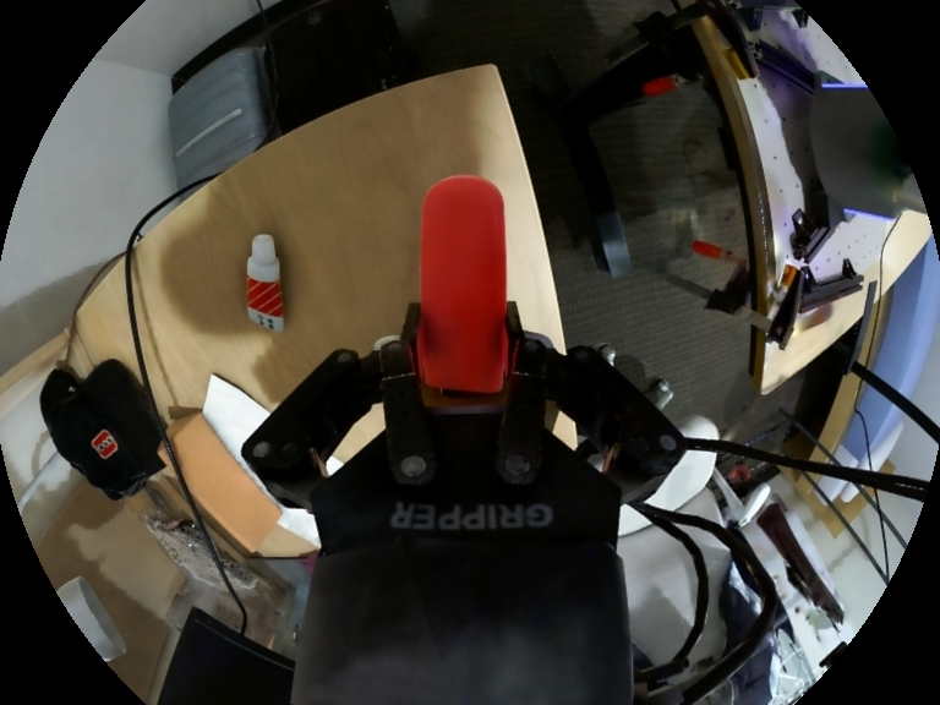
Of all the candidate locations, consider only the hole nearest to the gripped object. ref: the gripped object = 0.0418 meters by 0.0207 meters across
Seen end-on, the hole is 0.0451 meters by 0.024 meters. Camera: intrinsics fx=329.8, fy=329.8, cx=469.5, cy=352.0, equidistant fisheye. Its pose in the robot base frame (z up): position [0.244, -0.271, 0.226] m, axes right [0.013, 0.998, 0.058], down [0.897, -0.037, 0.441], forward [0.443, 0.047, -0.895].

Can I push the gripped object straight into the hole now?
Not yet. Tilt the gripped object's tail end 3.5 degrees to the near side, pivoting on its leading end. Twist it 11.4 degrees counterclockwise, as seen from its tail end. Shift the gripped object 8.7 mm right and 2.4 mm to the far side. Then push it straight in.

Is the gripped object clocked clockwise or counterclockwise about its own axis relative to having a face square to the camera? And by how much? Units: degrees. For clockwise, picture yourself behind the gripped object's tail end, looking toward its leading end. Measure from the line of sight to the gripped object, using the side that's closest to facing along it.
clockwise, 8.9 degrees

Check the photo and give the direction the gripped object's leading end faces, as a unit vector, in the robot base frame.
[0.98, -0.01, -0.19]

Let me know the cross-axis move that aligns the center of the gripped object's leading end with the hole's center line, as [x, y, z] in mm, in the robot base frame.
[-0.4, 8.9, -1.7]

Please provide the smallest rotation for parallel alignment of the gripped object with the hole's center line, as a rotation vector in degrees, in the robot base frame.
[0, 3, 0]

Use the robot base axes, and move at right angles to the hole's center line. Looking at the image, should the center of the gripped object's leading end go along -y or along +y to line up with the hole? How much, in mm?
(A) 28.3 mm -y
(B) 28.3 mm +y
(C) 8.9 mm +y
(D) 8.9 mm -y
C

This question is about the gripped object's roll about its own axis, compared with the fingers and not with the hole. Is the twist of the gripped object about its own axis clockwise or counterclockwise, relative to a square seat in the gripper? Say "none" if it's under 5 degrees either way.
clockwise
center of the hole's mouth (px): (480, 381)
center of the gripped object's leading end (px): (464, 377)
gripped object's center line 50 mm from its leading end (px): (464, 296)
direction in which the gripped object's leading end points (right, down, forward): [0.00, 0.80, 0.60]
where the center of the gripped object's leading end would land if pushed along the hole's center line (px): (464, 384)
